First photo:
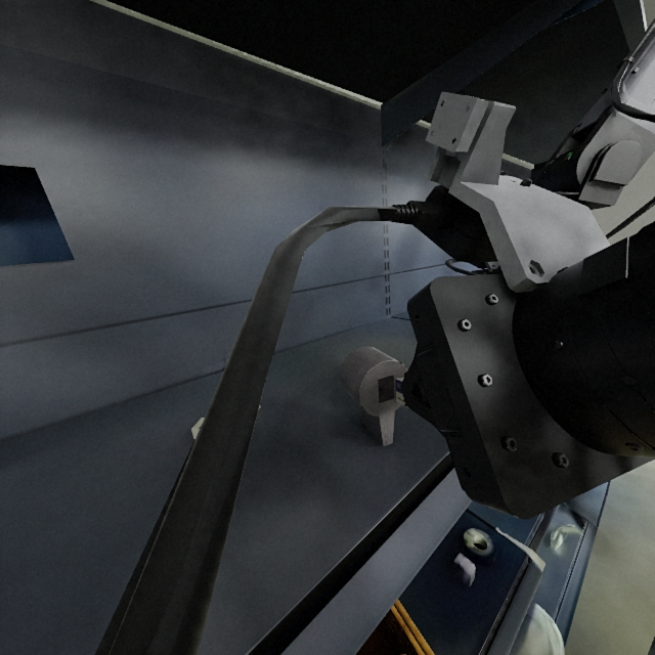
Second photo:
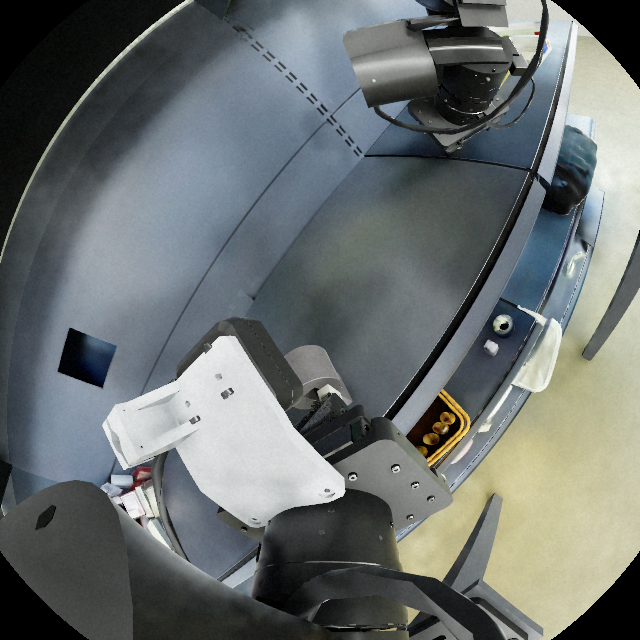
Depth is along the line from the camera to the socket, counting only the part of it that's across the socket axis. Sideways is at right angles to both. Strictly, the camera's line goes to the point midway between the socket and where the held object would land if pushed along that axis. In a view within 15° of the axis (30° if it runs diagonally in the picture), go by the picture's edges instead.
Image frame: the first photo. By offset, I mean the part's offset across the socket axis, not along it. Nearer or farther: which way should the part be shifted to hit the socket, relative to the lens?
Nearer

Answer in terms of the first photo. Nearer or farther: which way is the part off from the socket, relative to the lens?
Farther

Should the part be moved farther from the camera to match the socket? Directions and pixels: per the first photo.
No

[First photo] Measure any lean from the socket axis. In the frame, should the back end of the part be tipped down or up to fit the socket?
down

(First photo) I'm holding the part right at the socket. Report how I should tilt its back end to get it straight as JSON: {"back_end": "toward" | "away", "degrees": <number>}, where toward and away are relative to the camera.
{"back_end": "away", "degrees": 7}

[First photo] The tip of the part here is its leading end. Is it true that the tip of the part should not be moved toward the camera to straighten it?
No

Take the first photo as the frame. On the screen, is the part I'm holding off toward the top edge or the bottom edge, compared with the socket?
top

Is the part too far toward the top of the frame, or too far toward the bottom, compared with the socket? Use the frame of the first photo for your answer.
Too far toward the top

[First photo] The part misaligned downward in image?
No

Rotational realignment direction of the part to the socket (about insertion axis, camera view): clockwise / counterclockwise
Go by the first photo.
counterclockwise
